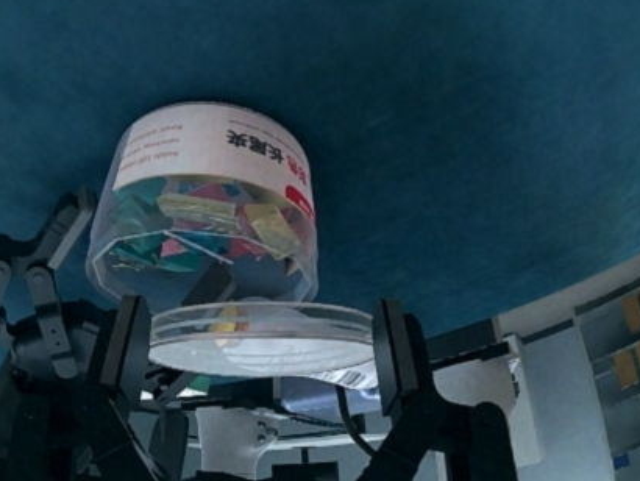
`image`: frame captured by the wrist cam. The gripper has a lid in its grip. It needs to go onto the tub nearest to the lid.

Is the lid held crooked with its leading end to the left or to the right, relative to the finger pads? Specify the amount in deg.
left, 2°

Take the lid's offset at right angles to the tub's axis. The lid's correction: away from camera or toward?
Toward the camera.

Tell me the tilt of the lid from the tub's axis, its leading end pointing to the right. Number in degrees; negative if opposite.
-1

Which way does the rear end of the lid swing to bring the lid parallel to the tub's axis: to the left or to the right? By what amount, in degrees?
left, 1°

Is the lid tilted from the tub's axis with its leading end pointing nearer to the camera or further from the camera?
nearer

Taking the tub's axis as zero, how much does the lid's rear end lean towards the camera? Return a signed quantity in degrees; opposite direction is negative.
-5

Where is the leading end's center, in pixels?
[262, 334]

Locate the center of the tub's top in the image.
[201, 287]

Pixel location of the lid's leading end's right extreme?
[373, 332]

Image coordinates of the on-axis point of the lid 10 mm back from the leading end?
[262, 357]

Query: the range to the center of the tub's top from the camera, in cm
17.8 cm

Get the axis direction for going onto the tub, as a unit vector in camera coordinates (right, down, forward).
[-0.04, -0.76, 0.64]

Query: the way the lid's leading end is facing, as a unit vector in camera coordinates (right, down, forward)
[-0.04, -0.81, 0.58]

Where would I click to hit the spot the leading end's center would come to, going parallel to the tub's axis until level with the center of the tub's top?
[262, 303]

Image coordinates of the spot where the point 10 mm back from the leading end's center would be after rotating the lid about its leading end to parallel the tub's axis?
[262, 356]
